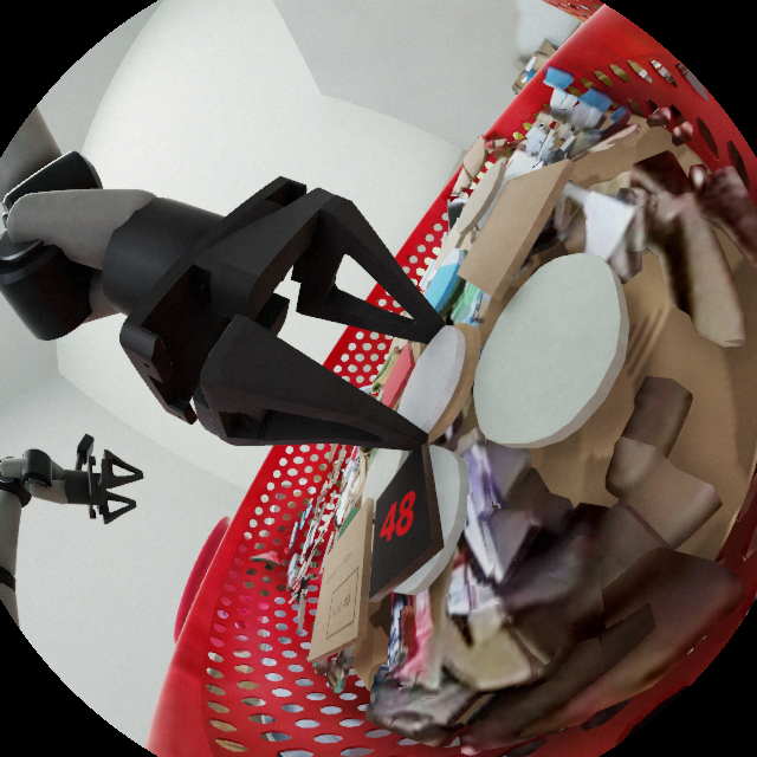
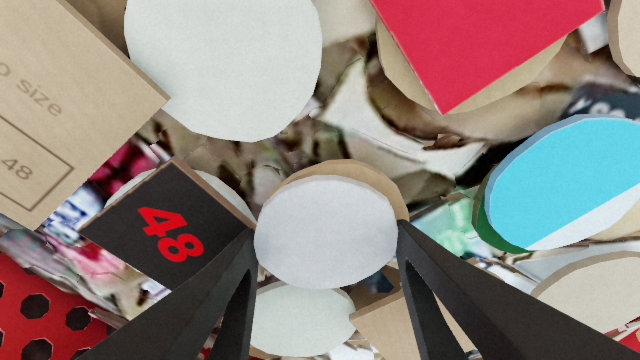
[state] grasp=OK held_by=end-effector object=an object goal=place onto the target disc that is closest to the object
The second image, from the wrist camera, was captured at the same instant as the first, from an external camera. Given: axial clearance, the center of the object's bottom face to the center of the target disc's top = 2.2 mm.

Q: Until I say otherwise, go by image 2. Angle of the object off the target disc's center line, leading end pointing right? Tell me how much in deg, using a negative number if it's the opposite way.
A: -0.4

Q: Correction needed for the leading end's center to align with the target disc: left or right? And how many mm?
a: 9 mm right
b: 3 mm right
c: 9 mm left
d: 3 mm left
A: b

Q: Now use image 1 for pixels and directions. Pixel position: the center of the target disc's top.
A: (436, 380)

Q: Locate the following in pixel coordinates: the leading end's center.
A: (431, 383)

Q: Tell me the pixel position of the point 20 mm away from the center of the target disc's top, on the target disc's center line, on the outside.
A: (396, 361)

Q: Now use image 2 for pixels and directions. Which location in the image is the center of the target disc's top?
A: (334, 230)

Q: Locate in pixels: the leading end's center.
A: (326, 236)

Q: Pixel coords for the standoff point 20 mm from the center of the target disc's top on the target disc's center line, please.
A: (339, 270)

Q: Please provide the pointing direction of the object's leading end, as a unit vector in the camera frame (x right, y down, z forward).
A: [-0.05, -0.52, 0.85]

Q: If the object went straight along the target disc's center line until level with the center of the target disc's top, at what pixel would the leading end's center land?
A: (325, 232)

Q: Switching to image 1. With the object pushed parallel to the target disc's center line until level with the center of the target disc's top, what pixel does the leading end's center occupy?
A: (436, 385)

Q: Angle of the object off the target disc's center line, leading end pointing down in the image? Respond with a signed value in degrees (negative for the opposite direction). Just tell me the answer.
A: 0.5
